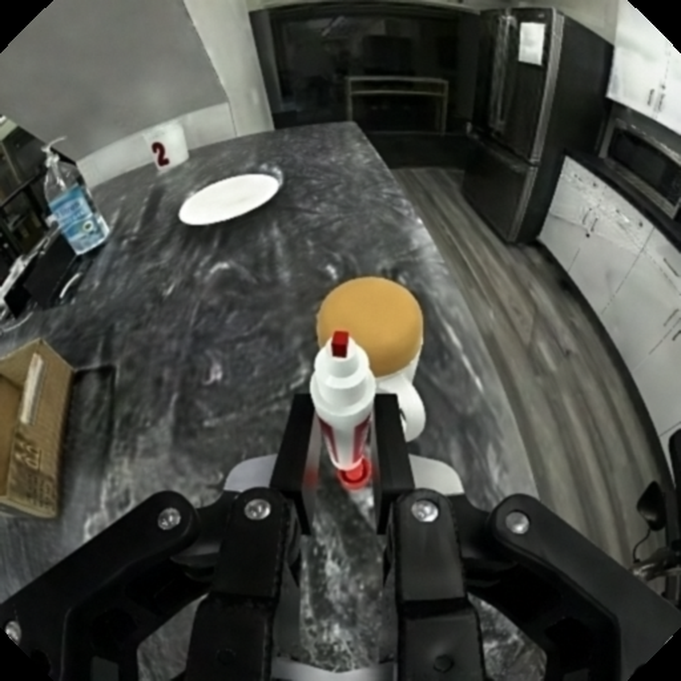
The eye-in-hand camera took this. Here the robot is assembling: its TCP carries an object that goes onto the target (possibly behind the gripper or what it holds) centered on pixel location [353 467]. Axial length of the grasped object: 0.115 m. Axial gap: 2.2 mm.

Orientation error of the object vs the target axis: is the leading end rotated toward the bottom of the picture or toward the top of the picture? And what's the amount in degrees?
up, 4°

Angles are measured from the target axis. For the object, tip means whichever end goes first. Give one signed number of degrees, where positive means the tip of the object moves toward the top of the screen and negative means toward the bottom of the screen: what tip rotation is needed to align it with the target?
-4

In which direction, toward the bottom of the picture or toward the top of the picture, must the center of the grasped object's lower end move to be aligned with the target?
down

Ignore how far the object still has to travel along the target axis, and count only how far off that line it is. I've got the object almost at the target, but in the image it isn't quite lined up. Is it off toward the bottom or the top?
top

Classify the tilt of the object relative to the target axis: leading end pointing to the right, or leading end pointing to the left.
left

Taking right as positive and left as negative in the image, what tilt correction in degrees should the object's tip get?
2°
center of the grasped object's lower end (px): (346,455)
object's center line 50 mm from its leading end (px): (345,430)
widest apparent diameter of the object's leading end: 32 px
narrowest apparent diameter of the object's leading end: 30 px
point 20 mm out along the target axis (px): (352,457)
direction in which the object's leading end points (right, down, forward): [0.03, 0.54, 0.84]
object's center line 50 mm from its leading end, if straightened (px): (341,420)
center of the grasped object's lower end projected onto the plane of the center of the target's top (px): (346,456)
